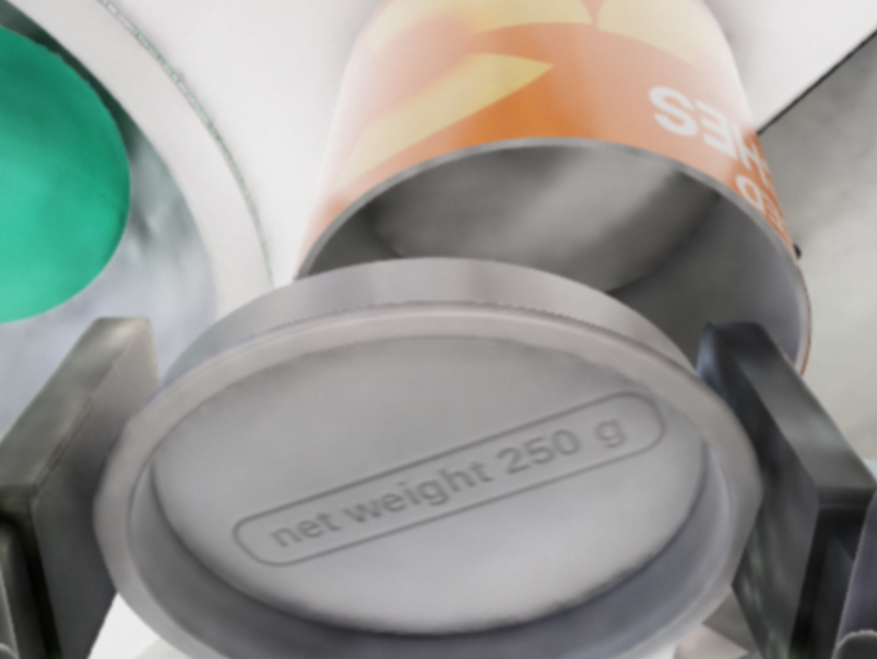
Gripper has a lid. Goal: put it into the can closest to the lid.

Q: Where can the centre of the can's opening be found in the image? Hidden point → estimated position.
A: (543, 361)
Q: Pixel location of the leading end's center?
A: (432, 481)
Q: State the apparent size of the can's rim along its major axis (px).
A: 506 px
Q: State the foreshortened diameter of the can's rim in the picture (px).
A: 369 px
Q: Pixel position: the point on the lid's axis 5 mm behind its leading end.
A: (433, 518)
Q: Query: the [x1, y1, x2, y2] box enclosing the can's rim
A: [293, 146, 798, 515]
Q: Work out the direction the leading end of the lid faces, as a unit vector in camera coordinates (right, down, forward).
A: [-0.04, -0.69, 0.72]
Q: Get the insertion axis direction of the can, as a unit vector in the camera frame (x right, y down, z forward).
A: [0.04, -0.69, 0.72]
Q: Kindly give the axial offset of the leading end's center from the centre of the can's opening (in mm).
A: 21.9 mm
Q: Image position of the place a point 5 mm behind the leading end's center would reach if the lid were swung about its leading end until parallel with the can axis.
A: (429, 518)
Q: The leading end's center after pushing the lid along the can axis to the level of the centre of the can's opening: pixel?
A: (443, 341)
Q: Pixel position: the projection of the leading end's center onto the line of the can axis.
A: (546, 501)
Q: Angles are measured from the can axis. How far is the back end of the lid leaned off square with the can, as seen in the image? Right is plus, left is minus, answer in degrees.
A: 5°
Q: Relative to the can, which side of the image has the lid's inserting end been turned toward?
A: Left
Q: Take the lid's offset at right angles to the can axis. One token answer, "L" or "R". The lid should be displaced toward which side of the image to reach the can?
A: R
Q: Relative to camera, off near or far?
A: Near
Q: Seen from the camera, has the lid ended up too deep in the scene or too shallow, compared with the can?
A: Too shallow
